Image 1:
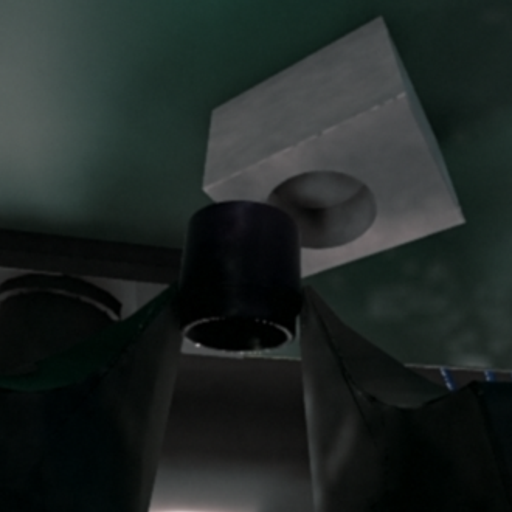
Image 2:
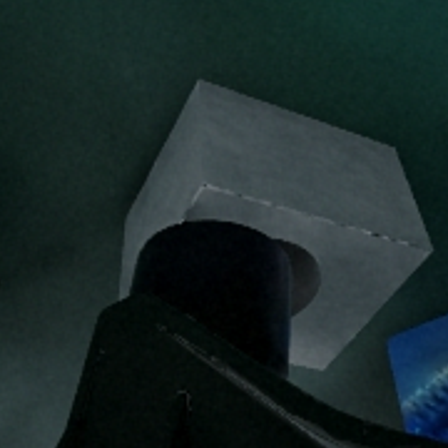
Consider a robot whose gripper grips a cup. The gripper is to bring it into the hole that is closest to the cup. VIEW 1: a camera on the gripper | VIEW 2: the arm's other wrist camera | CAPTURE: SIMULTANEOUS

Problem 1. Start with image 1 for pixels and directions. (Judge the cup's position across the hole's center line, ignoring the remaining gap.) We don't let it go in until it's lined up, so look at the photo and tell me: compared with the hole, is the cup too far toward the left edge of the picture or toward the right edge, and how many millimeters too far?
Toward the left edge, 26 mm
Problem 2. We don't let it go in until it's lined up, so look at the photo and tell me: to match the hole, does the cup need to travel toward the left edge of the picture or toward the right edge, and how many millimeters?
Toward the right edge, 26 mm
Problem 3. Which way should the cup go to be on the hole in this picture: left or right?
right
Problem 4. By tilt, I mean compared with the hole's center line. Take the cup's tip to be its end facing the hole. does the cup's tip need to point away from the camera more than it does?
yes
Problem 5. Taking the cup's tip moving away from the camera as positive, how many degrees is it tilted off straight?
-10°
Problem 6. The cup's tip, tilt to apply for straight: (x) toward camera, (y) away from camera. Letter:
y
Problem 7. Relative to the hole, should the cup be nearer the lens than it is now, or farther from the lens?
Farther
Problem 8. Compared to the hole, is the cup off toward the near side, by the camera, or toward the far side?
Toward the near side, 6 mm.
